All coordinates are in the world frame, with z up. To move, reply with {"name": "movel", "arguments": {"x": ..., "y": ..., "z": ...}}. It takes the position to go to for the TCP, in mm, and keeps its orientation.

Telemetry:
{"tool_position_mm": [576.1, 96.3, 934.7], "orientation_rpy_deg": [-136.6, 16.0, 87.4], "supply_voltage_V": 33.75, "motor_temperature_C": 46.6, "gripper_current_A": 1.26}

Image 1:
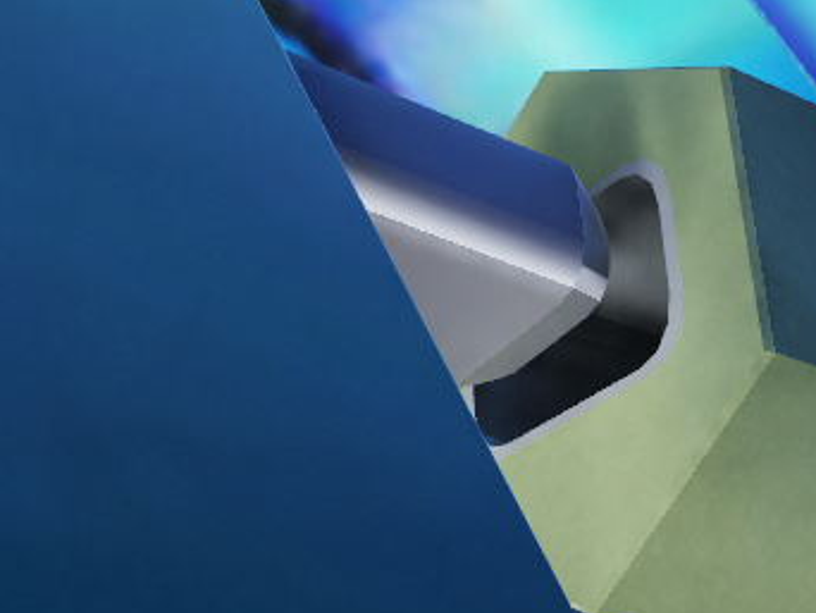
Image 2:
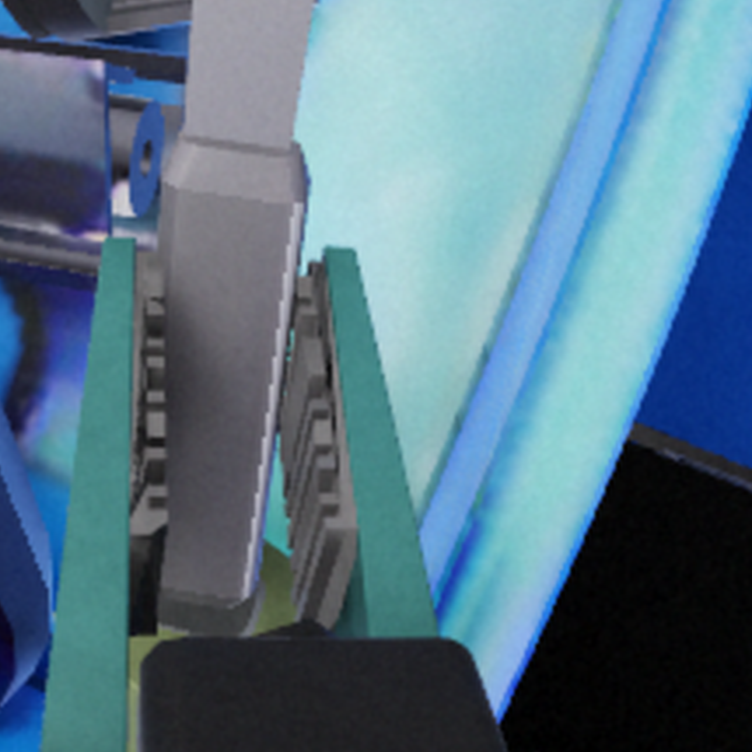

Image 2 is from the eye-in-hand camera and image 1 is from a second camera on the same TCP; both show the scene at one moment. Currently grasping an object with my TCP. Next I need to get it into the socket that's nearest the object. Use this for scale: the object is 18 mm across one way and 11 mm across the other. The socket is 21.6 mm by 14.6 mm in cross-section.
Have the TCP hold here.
{"name": "movel", "arguments": {"x": 576.1, "y": 96.3, "z": 934.7}}
